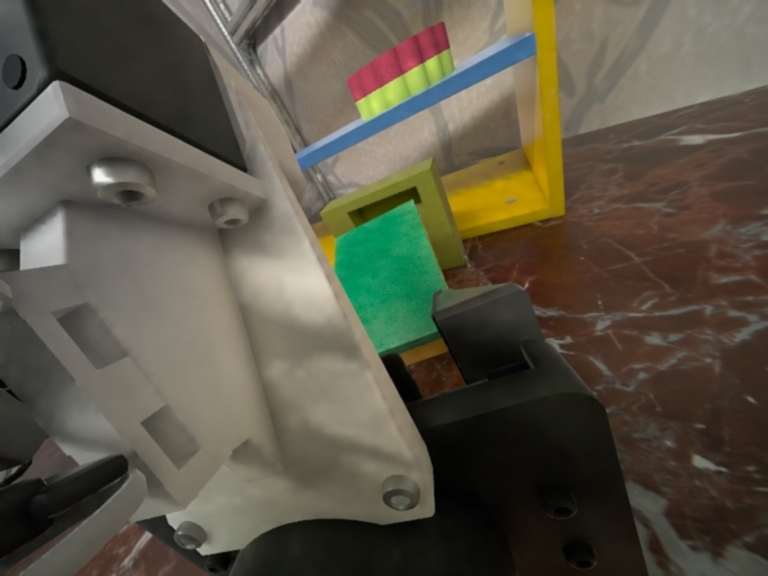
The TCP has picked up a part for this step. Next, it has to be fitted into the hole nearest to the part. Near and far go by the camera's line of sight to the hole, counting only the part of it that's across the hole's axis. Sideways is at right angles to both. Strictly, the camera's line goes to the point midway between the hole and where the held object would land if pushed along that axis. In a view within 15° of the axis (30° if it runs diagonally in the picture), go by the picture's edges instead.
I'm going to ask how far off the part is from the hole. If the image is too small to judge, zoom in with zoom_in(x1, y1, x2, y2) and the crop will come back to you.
zoom_in(200, 160, 500, 460)
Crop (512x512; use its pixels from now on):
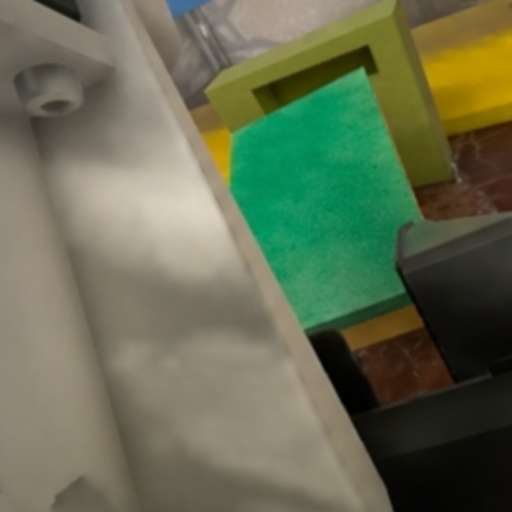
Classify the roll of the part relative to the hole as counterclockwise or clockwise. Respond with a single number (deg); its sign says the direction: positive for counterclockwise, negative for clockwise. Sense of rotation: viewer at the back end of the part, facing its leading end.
0
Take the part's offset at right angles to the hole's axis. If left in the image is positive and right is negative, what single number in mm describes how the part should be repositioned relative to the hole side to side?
+2.1 mm
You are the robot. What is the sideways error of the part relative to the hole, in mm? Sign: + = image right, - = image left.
+2.1 mm
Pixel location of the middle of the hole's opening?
[315, 87]
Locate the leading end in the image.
[304, 118]
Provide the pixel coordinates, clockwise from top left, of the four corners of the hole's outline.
[250, 89], [368, 43], [384, 85], [270, 124]
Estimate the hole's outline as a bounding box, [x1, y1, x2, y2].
[250, 43, 384, 124]
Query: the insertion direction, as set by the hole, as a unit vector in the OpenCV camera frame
[0.22, -0.65, 0.72]
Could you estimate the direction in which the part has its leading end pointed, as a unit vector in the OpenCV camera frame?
[-0.11, -0.71, 0.70]
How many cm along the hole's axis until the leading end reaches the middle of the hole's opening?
3.31 cm
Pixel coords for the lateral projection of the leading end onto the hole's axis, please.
[299, 118]
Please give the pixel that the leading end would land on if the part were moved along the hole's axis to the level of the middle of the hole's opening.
[319, 86]
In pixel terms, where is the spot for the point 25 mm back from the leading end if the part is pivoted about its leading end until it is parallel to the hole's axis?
[291, 146]
